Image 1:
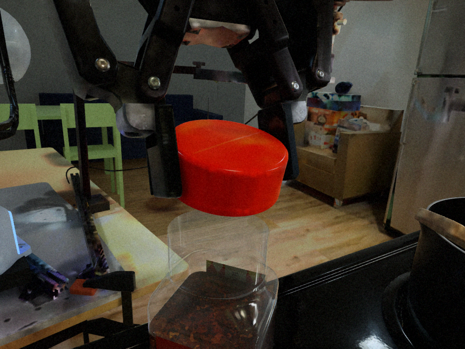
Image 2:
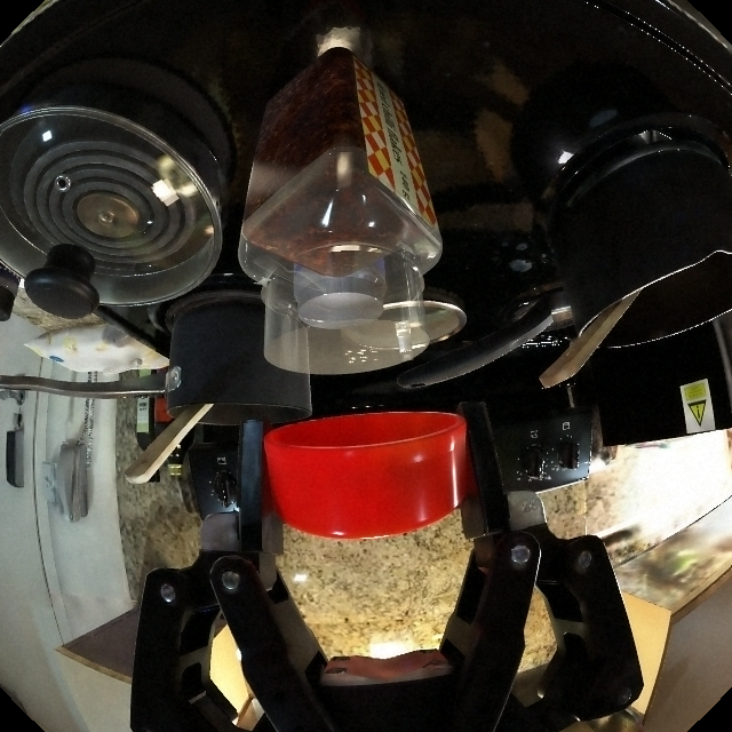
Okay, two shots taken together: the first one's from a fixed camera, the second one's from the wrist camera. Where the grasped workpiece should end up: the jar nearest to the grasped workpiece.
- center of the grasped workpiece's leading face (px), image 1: (223, 182)
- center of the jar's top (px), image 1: (219, 227)
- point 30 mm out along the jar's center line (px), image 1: (221, 169)
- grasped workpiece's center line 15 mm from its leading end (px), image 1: (228, 155)
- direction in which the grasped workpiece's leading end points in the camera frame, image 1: [-0.16, 0.85, 0.50]
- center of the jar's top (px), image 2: (347, 353)
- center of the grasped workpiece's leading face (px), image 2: (364, 423)
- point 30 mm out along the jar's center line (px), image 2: (354, 453)
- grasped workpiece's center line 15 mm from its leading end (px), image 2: (368, 474)
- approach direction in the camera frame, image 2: [-0.09, -0.96, 0.26]
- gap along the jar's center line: 22.0 mm
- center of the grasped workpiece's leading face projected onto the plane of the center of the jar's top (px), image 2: (357, 349)
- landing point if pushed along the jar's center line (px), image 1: (221, 223)

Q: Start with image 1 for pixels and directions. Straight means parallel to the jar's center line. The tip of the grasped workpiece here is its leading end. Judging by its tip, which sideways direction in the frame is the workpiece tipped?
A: Left

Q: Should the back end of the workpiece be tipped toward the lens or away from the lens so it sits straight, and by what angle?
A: Away from the lens, 13°

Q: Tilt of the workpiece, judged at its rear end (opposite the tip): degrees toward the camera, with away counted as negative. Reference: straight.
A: 13°

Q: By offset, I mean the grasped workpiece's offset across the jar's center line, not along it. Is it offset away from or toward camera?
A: Away

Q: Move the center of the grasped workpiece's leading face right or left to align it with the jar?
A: left
